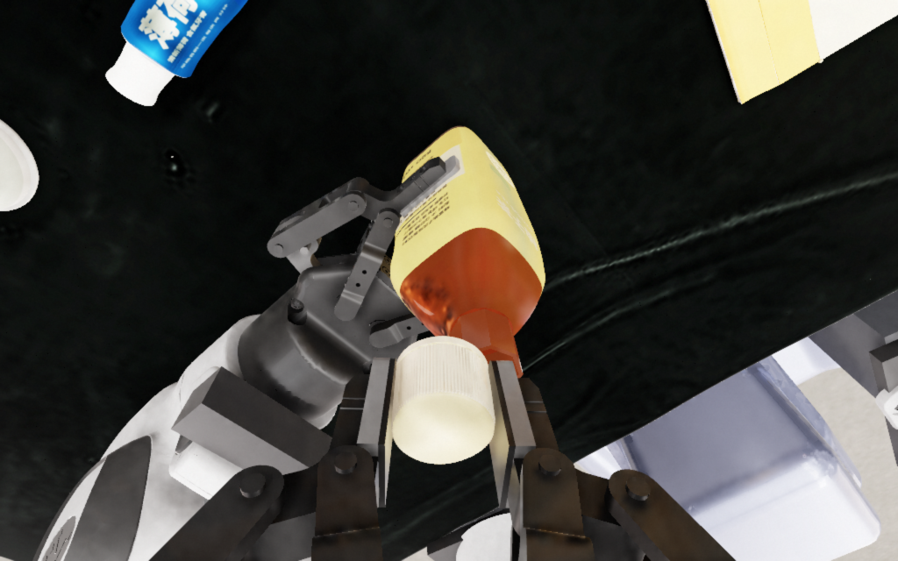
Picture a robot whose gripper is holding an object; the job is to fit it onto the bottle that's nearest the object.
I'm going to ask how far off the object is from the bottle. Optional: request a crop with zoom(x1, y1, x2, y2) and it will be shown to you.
zoom(340, 220, 610, 490)
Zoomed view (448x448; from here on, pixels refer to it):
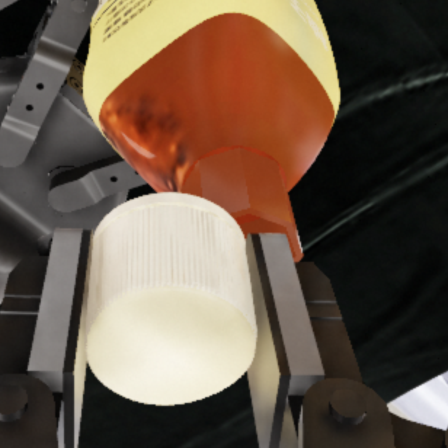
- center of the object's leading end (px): (169, 251)
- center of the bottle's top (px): (244, 255)
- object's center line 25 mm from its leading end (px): (172, 350)
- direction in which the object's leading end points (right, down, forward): [-0.03, -0.51, 0.86]
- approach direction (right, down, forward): [-0.05, -0.52, 0.85]
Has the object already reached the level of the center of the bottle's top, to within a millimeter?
no
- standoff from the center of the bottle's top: 3.8 mm
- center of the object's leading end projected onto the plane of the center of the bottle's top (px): (168, 238)
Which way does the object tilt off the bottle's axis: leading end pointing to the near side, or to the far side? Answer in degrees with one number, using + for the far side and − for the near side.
1
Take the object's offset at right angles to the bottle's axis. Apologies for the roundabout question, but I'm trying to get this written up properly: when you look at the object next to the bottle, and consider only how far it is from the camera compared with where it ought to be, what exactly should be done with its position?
Move it farther from the camera
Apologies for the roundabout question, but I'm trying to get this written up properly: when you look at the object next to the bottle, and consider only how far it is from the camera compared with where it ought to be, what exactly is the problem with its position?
It's too close to the camera
